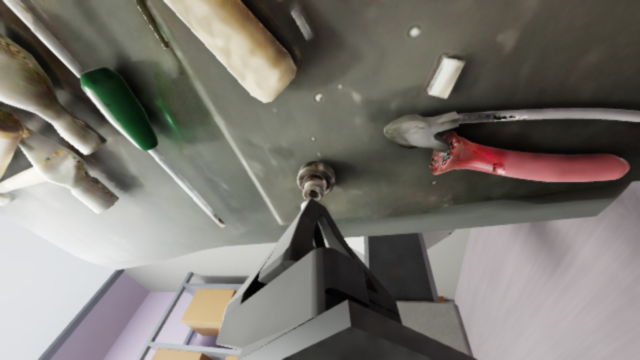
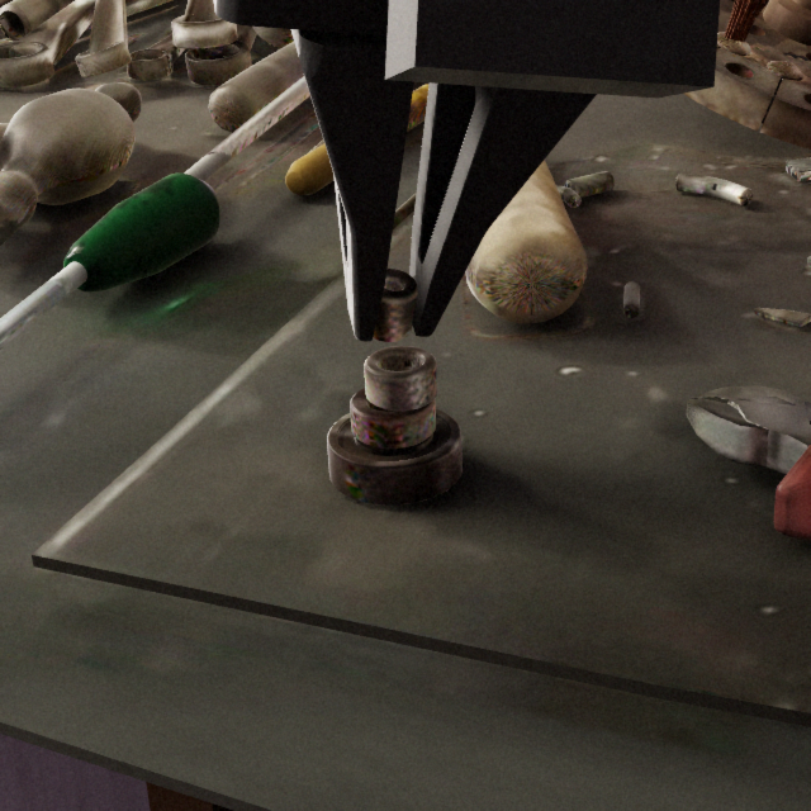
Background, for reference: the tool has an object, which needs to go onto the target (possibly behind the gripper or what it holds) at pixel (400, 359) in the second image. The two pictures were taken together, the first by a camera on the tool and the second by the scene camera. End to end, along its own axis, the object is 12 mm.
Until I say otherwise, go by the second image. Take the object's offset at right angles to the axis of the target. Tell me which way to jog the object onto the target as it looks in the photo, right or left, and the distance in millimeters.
Right, 2.7 millimeters
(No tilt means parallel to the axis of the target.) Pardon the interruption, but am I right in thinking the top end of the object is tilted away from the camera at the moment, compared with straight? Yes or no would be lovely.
No
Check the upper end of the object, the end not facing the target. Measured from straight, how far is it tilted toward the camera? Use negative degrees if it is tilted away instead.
13.9°
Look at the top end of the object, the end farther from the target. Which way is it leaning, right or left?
Right
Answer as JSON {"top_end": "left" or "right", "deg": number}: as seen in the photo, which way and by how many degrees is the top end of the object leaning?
{"top_end": "right", "deg": 10.0}
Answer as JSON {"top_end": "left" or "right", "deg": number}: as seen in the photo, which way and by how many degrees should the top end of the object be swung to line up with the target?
{"top_end": "left", "deg": 10.0}
